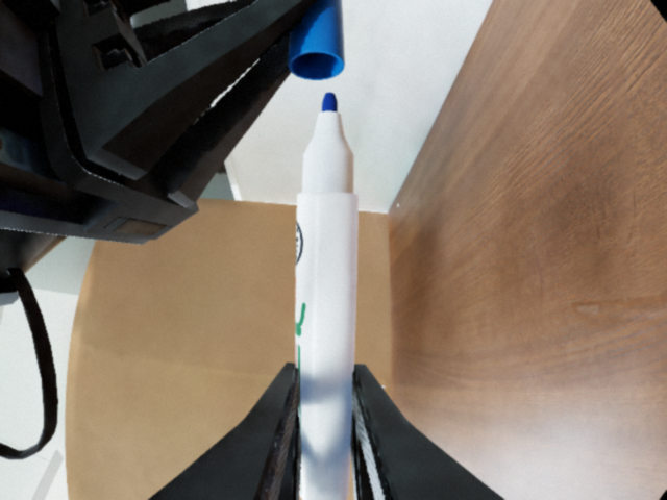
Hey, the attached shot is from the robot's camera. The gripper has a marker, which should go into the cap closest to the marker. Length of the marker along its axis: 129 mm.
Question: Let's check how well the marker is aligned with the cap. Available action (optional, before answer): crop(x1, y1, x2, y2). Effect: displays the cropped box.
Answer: crop(270, 20, 440, 190)
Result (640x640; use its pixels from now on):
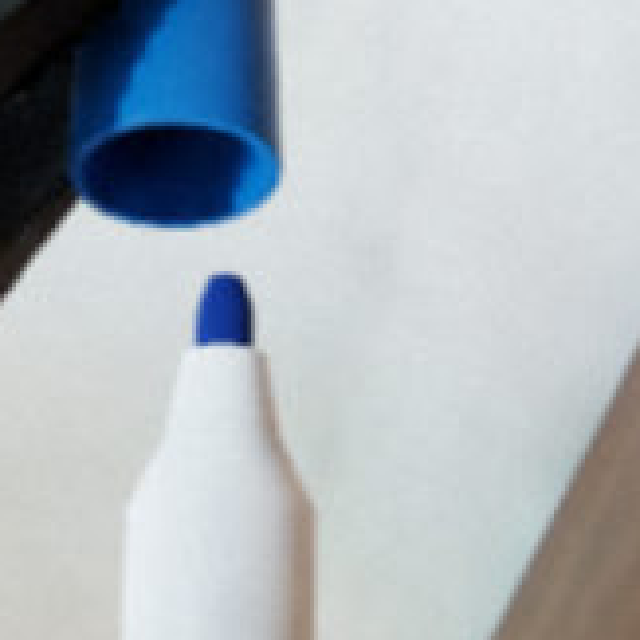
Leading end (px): [226, 271]
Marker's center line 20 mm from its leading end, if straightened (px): [227, 538]
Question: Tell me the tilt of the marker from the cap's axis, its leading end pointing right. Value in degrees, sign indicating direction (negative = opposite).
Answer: 1
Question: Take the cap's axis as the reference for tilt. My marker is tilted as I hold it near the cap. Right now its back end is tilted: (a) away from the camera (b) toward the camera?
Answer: a
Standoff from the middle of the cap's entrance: 8.1 mm
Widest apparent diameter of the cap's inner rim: 187 px
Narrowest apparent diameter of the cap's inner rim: 99 px
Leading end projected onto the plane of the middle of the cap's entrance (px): [225, 177]
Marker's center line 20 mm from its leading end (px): [220, 547]
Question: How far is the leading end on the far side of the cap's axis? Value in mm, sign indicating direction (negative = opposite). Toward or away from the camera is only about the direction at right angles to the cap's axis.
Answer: 0.3
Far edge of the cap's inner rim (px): [176, 222]
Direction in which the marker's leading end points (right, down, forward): [0.02, -1.00, -0.08]
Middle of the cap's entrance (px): [174, 175]
